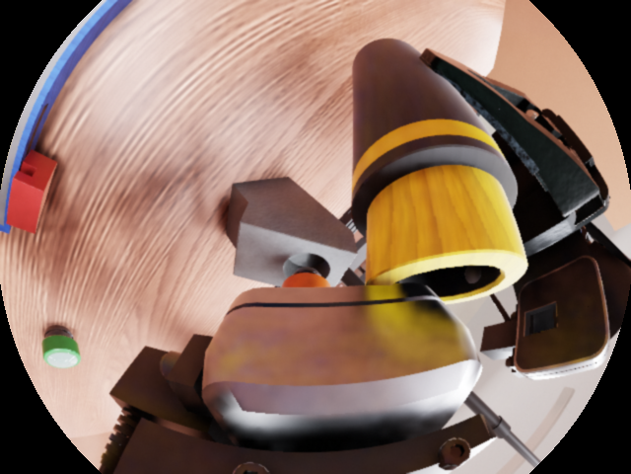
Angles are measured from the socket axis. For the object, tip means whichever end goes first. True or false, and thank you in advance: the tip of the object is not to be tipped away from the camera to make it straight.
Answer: True
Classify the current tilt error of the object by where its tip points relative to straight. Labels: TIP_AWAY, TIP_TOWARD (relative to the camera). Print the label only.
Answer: TIP_AWAY
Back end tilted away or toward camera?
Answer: toward
